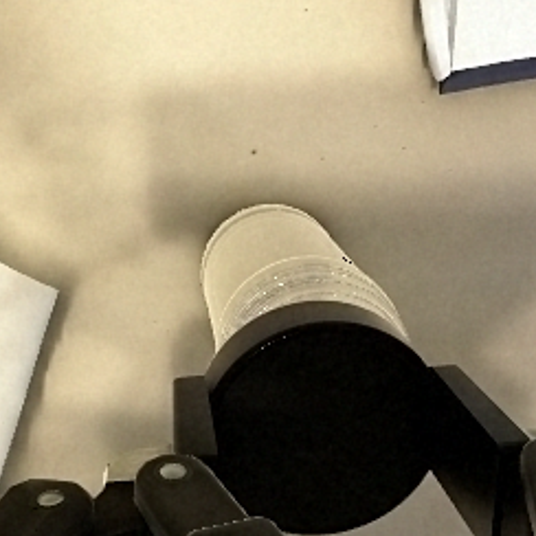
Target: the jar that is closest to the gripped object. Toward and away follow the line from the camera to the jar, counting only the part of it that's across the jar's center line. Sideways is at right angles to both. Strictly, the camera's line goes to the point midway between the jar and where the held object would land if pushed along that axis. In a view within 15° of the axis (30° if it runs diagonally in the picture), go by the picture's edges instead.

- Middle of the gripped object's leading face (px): (311, 406)
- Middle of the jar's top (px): (324, 380)
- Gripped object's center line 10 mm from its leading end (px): (320, 429)
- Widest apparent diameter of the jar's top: 182 px
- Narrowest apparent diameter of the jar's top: 163 px
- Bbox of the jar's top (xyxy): [233, 293, 414, 461]
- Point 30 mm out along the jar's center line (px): (354, 439)
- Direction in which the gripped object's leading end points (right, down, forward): [-0.05, -0.38, 0.92]
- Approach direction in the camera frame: [-0.04, -0.34, 0.94]
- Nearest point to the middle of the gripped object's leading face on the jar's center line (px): (338, 407)
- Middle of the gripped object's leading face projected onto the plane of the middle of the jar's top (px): (299, 379)
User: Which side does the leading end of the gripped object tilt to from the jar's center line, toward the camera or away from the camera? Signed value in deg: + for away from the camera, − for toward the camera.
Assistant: -2.5
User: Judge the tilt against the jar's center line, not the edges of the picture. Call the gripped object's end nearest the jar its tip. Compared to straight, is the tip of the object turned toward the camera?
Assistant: Yes
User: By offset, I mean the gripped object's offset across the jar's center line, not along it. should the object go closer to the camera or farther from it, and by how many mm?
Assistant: farther from the camera, 2.8 mm
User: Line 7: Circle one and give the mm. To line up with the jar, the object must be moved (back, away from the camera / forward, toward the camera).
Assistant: Back, away from the camera, 2.8 mm
